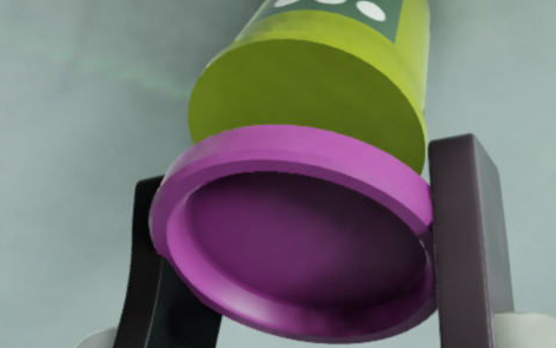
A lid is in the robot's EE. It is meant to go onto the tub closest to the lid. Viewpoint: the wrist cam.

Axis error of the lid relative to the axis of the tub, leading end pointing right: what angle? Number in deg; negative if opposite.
-2

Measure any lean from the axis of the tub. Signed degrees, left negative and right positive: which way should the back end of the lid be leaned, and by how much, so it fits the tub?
-2°

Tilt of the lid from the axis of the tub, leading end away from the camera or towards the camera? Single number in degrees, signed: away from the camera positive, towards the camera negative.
-4

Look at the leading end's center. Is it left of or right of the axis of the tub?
Right

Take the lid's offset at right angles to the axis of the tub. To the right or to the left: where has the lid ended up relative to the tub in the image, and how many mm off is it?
To the right, 5 mm
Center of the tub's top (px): (304, 142)
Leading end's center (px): (306, 232)
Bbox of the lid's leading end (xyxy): [161, 122, 457, 316]
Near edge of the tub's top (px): (332, 45)
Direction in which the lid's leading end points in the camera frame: [0.16, -0.67, 0.73]
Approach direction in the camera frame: [0.17, -0.61, 0.77]
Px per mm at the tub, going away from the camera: 3.8
